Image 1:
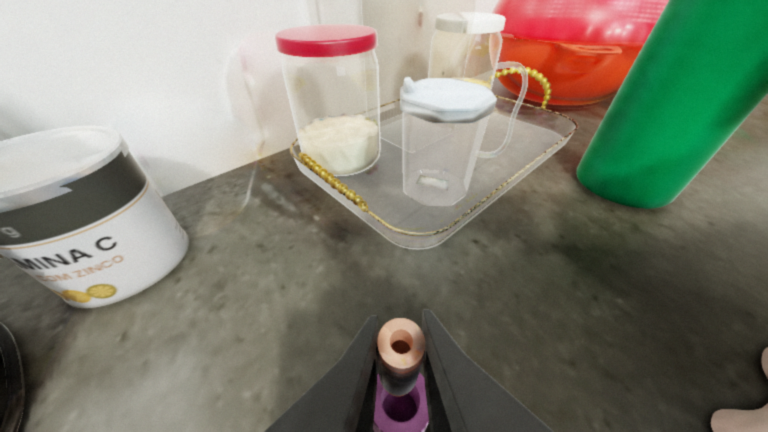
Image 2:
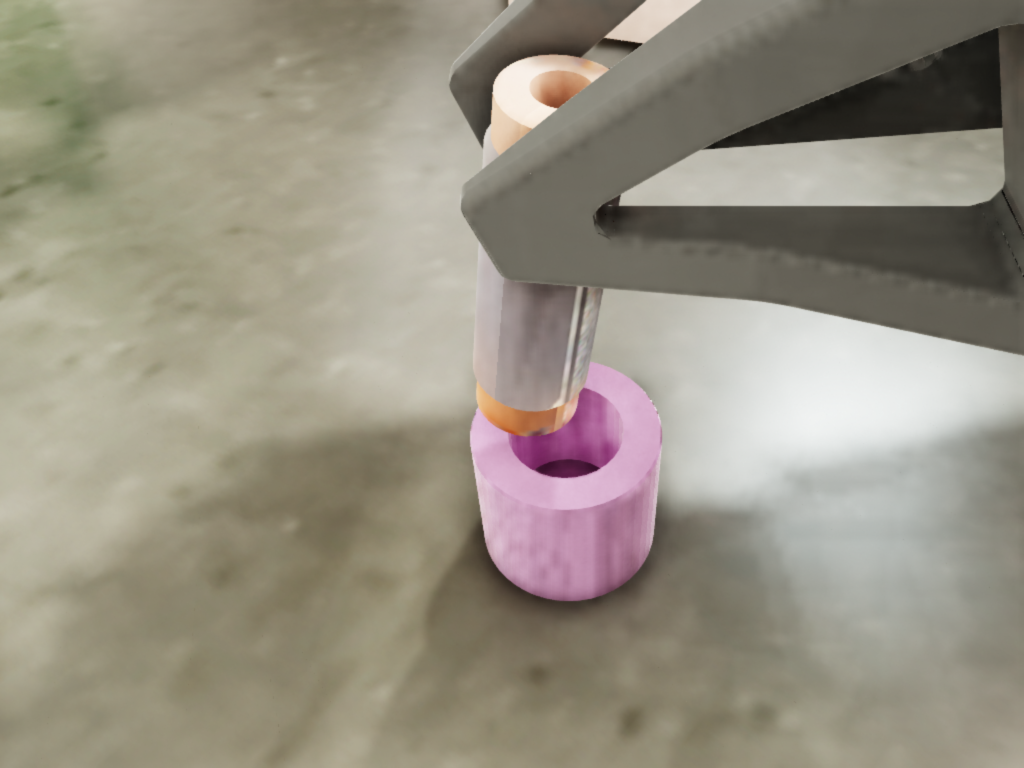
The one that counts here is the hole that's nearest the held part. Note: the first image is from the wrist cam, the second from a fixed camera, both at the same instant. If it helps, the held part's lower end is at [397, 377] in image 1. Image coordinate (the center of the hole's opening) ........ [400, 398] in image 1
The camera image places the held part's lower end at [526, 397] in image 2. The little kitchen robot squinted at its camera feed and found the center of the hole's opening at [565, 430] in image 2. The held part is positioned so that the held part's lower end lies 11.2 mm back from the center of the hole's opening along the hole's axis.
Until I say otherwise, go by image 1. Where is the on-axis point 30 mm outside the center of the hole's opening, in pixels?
[402, 377]
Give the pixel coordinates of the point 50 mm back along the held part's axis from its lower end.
[400, 347]
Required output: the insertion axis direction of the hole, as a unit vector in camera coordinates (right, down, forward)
[0.01, 0.74, 0.67]
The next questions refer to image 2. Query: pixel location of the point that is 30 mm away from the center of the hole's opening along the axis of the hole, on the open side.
[561, 307]
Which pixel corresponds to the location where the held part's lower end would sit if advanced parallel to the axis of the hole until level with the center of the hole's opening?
[530, 439]
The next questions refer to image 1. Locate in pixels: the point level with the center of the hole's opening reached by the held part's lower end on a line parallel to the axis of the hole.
[397, 384]
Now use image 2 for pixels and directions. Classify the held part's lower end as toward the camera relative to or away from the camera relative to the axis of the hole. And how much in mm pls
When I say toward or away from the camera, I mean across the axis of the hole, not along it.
Toward, 1.6 mm
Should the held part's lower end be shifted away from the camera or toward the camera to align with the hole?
Away
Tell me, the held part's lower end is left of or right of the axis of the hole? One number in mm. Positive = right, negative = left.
-6.1
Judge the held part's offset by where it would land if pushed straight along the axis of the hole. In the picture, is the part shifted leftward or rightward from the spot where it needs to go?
It's shifted leftward.
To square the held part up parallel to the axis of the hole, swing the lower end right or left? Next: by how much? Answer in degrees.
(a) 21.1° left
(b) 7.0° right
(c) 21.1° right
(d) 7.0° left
b
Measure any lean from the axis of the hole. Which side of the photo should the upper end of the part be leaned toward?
The left.
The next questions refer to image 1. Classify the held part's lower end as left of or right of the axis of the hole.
Left
